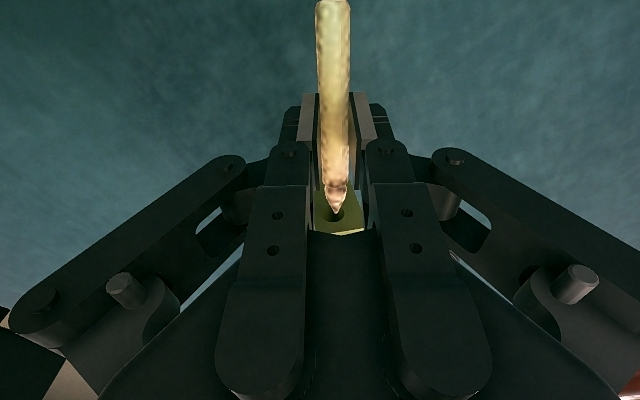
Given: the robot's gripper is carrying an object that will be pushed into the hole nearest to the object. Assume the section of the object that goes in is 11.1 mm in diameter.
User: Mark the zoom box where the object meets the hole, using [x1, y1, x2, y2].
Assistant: [280, 110, 410, 240]
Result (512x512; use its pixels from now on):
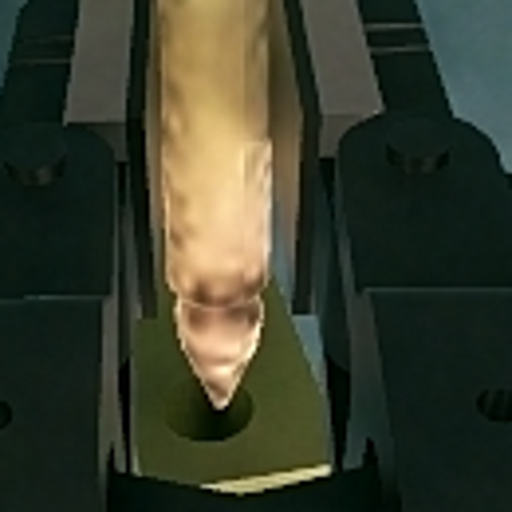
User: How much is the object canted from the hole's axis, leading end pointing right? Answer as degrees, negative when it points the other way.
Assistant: 0
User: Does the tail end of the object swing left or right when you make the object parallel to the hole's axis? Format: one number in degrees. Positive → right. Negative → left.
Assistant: 0
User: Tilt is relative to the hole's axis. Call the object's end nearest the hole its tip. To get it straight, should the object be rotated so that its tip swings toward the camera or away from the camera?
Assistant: Away from the camera
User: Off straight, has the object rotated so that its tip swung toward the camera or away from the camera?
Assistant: Toward the camera
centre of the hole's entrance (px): [207, 407]
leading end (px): [220, 404]
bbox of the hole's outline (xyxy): [161, 375, 254, 442]
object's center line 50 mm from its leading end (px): [213, 31]
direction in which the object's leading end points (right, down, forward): [0.04, 0.83, 0.55]
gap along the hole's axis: 3.0 mm
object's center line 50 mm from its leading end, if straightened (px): [218, 64]
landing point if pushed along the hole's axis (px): [220, 419]
